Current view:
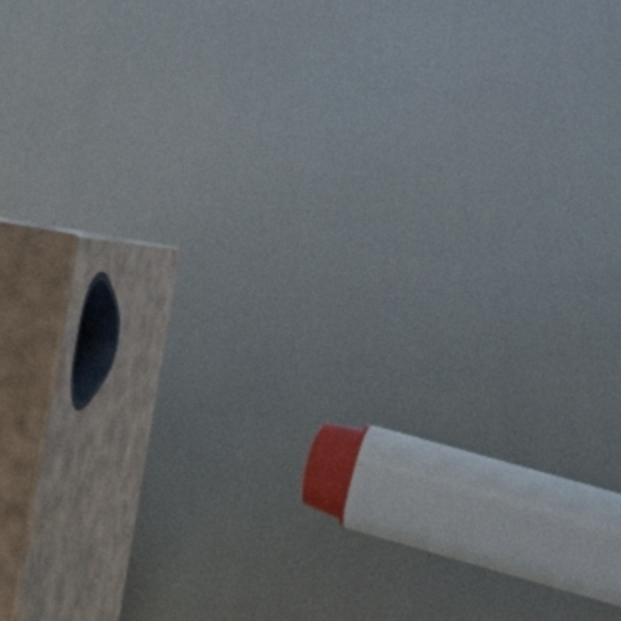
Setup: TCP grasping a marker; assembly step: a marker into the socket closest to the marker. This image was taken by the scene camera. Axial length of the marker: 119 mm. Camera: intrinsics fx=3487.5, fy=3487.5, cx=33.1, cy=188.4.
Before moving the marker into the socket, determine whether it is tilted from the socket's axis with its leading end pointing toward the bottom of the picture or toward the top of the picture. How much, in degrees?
Up, 5°
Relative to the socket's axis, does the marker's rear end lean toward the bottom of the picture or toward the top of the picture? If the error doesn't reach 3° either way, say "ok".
Down
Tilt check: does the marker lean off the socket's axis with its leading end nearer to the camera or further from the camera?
Nearer
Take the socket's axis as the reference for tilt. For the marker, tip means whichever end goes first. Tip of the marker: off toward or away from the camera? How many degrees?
Toward, 3°
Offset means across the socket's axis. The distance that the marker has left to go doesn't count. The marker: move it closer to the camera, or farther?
Farther
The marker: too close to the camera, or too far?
Too close
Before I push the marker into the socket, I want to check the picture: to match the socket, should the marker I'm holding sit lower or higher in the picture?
higher
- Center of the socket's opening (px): (95, 341)
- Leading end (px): (311, 462)
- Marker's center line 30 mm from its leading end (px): (557, 531)
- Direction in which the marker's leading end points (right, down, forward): [-0.93, -0.25, 0.29]
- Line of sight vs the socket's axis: 72°
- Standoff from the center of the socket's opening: 30.3 mm
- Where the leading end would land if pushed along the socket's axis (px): (72, 416)
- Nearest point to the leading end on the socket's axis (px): (333, 384)
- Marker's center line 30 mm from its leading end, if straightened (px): (560, 509)
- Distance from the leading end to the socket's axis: 10.1 mm
